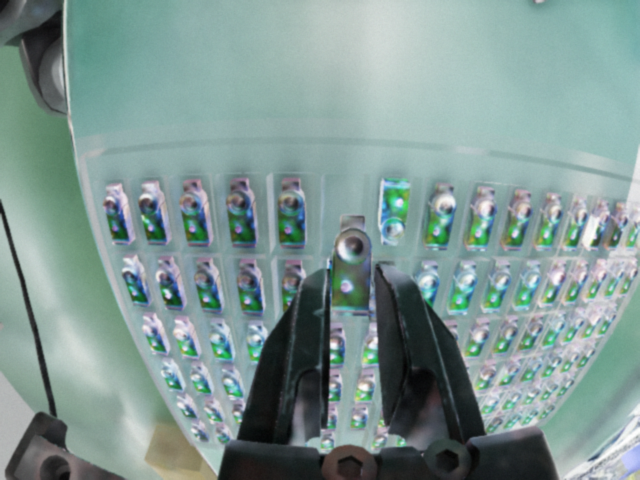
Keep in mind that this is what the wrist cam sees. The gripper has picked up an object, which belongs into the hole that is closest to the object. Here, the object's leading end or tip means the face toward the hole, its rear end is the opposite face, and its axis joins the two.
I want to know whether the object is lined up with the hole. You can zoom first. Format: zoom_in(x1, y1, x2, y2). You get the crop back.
zoom_in(240, 110, 480, 350)
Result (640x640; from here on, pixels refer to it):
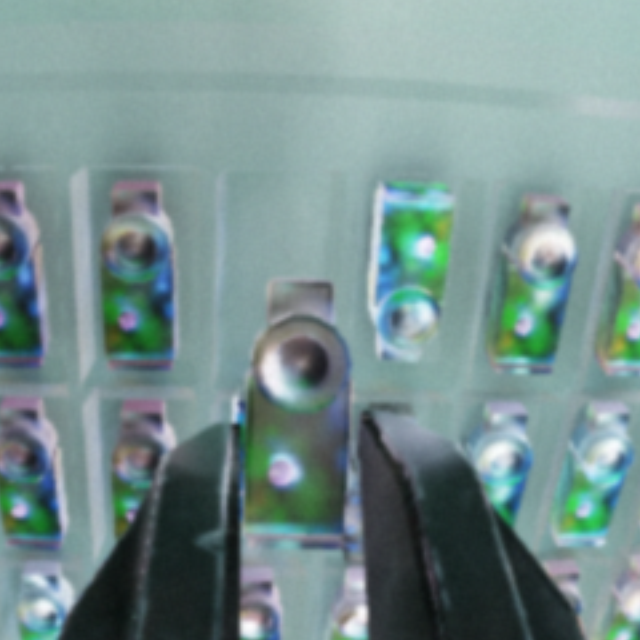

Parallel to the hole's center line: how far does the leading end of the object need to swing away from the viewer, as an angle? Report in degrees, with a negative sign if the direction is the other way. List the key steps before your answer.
If it were straight, the object would be seen about 32° from end-on
It's seen about 11° from end-on
Its rear end leans 32 - 11 = 21° toward the viewer, so its leading end points away from the viewer
So: -21

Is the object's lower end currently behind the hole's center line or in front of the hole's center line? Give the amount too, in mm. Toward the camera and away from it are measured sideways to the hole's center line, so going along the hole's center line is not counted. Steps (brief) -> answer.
Leading end at (295, 406), hole at (277, 286)
Gap along the axis ≈ 39.9 mm
Pushed straight in, it lands at (275, 285)
Its miss has a component of 1.0 px toward the viewer
Scale that way ≈ 5.38 px/mm
Offset = 1.0 / 5.38 = 0.2 mm
So: 0.2 mm in front
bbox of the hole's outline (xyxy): [211, 169, 348, 391]
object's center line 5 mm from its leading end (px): (298, 413)
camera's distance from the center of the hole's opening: 14.4 cm
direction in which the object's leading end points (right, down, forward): [0.04, -0.11, 0.99]
